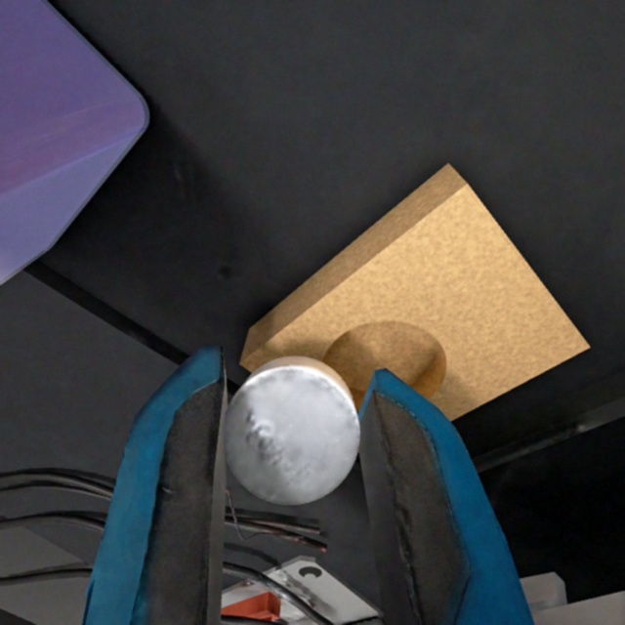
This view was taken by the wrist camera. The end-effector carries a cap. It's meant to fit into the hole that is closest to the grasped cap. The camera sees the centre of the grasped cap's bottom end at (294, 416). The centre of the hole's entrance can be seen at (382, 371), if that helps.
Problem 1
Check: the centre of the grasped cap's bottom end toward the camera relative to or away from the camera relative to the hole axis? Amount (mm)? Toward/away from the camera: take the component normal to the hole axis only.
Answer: 6.8 mm away

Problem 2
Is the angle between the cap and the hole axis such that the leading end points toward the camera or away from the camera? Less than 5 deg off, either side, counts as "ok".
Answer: Away

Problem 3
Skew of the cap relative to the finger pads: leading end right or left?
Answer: Right

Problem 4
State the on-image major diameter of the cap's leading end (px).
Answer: 123

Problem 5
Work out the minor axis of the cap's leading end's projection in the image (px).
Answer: 121

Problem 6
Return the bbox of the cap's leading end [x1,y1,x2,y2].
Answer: [233, 355, 355, 478]

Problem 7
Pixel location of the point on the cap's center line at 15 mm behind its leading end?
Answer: (292, 428)

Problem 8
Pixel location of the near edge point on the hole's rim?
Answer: (385, 320)

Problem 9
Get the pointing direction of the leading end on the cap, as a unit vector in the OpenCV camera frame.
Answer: [0.01, 0.03, 1.00]

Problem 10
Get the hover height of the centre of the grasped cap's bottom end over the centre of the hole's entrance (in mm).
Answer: 14.1

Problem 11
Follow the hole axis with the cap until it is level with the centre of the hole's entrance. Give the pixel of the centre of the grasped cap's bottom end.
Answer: (297, 387)

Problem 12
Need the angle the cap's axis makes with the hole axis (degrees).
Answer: 35
